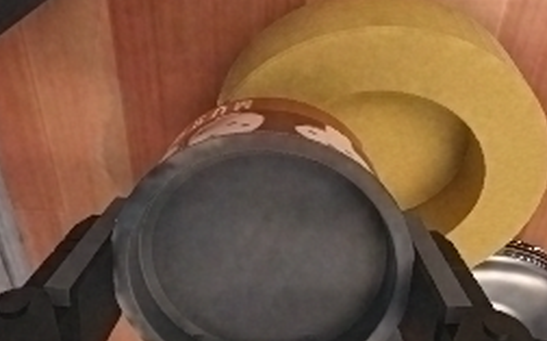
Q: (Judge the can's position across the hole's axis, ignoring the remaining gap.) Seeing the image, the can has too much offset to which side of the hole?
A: The left
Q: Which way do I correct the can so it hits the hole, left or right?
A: right
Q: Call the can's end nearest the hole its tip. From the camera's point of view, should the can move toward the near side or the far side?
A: Toward the far side.
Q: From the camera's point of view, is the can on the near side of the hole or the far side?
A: The near side.
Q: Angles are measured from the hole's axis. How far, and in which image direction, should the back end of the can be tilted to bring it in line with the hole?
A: 2° to the left
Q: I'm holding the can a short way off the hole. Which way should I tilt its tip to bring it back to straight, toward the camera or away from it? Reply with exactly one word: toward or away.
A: toward
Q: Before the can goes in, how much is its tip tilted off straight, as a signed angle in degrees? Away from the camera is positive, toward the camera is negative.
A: +14°
